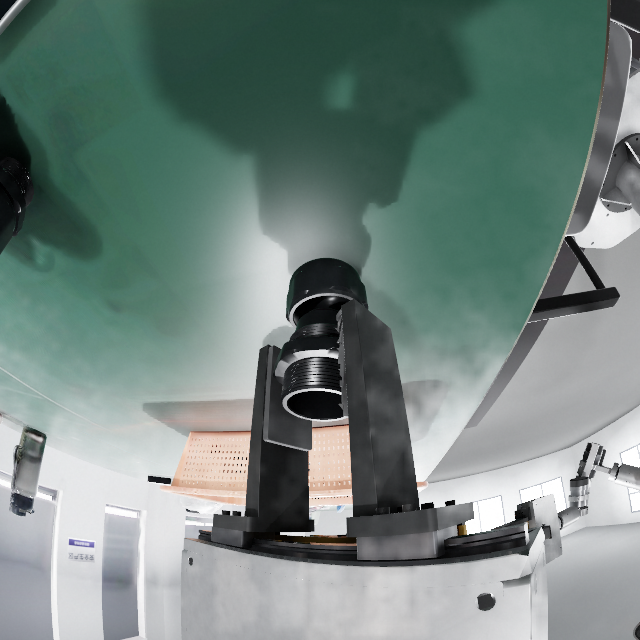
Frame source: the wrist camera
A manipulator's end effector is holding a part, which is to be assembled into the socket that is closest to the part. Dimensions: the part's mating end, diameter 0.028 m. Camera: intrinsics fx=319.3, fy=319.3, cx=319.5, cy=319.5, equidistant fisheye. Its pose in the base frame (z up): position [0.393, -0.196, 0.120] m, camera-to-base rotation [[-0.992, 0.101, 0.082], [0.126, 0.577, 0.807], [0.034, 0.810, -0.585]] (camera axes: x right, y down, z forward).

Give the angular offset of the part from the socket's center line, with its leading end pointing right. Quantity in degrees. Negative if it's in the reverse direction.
4.9
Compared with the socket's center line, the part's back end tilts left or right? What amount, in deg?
left, 4.9 deg
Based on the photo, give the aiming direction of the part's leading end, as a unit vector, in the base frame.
[-0.08, 0.10, -0.99]
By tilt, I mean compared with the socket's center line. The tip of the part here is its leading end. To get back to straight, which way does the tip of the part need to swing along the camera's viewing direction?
Toward the camera
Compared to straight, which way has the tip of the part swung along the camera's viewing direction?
Away from the camera
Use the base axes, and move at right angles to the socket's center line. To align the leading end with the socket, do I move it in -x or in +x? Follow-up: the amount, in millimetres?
-x, 0.9 mm
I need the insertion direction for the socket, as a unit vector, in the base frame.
[0.00, 0.00, -1.00]
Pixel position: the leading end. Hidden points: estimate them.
(325, 321)
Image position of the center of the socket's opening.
(327, 317)
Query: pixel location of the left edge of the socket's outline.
(293, 319)
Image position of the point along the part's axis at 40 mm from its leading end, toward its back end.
(321, 394)
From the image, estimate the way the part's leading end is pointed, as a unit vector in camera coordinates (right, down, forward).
[0.06, -0.75, 0.66]
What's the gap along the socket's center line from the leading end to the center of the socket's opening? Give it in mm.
2.5 mm
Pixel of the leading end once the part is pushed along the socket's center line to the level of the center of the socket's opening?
(325, 317)
